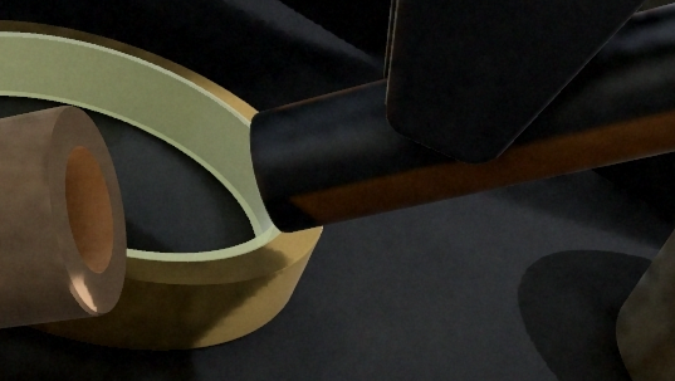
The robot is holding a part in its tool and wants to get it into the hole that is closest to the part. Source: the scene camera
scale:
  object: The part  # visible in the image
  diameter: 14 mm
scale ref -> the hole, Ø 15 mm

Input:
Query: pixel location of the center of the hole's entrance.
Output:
(90, 209)
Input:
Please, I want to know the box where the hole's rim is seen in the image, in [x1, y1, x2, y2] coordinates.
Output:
[65, 146, 113, 272]
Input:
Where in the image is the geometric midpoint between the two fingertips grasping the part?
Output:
(419, 120)
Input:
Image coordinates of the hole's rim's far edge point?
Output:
(110, 205)
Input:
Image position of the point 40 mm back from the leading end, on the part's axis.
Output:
(648, 83)
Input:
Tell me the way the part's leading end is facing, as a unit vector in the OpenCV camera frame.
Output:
[-0.87, 0.22, 0.43]
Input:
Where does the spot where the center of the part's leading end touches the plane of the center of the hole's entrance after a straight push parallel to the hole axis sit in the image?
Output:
(100, 202)
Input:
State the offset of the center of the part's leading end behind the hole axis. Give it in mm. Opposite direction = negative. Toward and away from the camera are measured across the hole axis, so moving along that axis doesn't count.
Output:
4
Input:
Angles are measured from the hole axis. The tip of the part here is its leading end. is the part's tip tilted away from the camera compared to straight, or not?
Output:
yes
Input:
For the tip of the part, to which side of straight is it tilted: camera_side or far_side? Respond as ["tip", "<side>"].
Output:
["tip", "far_side"]
